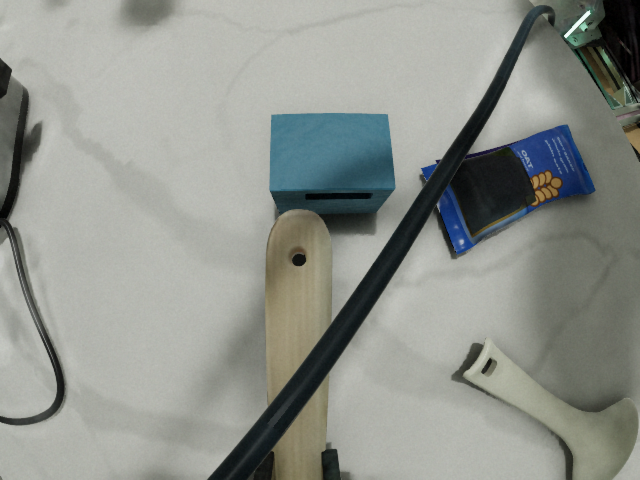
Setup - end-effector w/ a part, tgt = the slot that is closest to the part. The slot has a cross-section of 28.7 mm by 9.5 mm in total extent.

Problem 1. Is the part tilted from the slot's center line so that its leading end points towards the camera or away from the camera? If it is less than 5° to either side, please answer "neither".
neither

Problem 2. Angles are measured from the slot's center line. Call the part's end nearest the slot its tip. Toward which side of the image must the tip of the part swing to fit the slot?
Left

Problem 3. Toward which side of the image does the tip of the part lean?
Right

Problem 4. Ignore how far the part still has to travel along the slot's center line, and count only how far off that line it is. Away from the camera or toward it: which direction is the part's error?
Away from the camera.

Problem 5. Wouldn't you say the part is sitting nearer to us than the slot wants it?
No
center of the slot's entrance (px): (338, 196)
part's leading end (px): (300, 210)
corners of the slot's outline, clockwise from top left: (304, 193), (374, 192), (370, 198), (305, 199)
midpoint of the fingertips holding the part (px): (298, 462)
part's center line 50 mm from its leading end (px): (296, 328)
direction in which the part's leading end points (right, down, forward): [0.03, -0.99, 0.14]
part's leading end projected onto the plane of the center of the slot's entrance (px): (300, 198)
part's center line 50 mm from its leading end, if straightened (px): (303, 329)
